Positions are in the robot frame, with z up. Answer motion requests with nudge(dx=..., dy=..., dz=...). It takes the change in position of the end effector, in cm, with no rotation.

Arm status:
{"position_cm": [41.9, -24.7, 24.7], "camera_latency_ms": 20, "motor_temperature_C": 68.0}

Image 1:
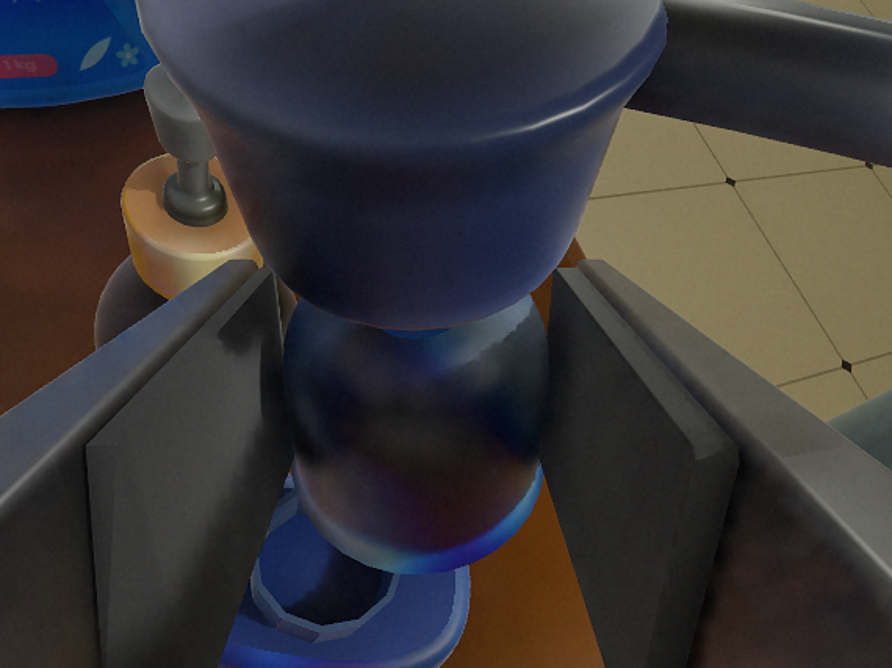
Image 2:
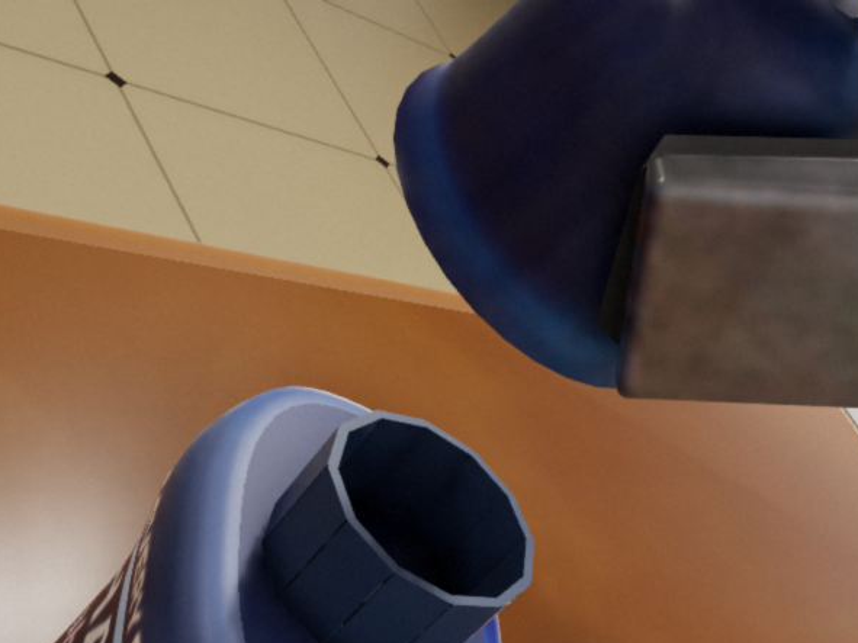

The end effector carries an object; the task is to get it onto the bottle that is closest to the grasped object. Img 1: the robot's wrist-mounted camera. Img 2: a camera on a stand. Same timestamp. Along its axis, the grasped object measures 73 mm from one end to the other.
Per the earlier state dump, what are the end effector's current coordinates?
[41.9, -24.7, 24.7]

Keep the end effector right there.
nudge(dx=0.0, dy=0.0, dz=0.0)
